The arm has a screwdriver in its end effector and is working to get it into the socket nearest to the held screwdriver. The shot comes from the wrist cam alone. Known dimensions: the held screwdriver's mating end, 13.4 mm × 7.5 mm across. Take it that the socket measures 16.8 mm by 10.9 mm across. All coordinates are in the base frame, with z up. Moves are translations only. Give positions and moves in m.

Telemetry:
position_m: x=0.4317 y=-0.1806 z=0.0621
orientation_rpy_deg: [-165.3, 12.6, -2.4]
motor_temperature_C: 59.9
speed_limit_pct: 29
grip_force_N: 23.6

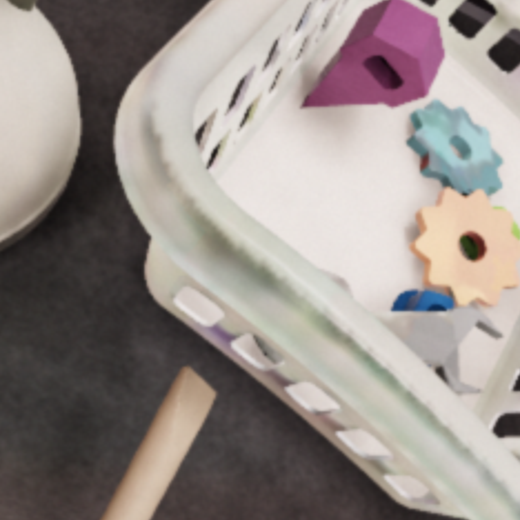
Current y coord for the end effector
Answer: -0.1806

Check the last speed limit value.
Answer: 29%
